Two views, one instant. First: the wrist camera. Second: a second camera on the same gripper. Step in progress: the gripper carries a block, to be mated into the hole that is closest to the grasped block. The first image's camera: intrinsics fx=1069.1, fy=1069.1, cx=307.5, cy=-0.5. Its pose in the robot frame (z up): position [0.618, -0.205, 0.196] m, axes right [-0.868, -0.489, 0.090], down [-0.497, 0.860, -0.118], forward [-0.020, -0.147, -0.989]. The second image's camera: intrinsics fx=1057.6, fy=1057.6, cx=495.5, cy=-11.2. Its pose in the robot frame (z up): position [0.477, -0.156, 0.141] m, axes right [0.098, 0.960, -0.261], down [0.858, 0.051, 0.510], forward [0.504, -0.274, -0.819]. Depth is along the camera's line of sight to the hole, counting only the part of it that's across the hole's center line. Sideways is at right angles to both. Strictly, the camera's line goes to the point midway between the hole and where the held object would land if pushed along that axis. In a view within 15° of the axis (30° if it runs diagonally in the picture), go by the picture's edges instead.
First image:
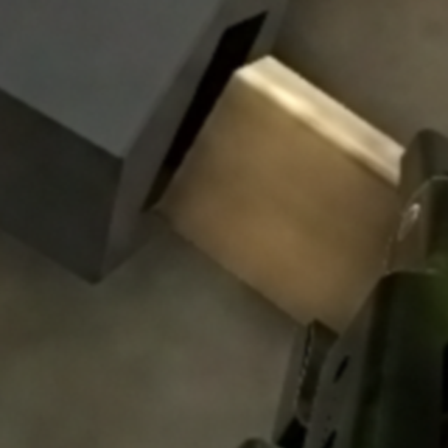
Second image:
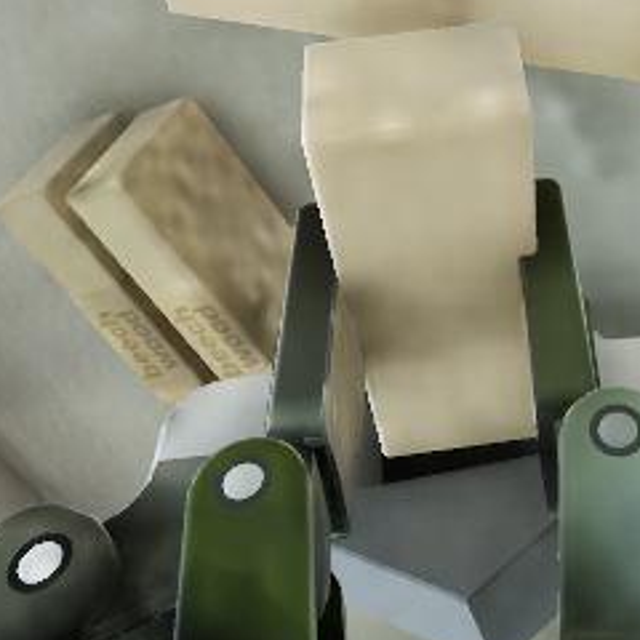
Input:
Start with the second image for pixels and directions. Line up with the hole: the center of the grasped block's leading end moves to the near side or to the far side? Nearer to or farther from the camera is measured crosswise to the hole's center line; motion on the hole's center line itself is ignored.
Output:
far side
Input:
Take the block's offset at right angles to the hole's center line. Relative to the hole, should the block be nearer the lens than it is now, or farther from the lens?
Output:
Farther
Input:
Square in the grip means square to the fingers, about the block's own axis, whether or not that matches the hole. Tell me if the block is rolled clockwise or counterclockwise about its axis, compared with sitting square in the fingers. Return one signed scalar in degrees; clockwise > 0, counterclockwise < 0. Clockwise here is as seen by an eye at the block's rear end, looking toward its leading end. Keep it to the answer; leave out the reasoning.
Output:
-2
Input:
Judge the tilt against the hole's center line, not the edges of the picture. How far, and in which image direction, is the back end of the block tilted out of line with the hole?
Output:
4° to the right
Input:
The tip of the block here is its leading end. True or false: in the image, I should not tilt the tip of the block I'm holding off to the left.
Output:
True
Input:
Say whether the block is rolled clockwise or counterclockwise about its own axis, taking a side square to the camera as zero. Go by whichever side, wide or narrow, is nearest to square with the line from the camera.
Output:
clockwise
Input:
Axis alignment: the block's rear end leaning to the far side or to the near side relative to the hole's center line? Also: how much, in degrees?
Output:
2° to the near side
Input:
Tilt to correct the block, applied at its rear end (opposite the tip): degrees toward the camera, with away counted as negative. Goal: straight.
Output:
-2°
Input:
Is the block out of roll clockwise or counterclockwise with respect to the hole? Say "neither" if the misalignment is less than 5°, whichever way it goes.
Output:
neither
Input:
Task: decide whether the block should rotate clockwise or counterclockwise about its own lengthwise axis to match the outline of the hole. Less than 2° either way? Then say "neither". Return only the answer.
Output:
neither
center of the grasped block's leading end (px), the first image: [210, 131]
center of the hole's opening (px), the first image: [205, 109]
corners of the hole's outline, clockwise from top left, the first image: [225, 27], [270, 9], [189, 179], [136, 218]
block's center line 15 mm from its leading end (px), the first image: [295, 189]
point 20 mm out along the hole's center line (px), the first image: [324, 176]
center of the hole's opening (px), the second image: [447, 407]
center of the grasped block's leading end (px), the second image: [460, 401]
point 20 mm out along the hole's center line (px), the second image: [423, 342]
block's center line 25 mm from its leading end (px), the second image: [443, 318]
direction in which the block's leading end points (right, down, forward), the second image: [0.07, 0.74, 0.67]
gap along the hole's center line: 2.2 mm
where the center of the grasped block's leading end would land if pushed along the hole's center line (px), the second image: [462, 408]
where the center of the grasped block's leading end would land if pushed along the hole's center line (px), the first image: [198, 124]
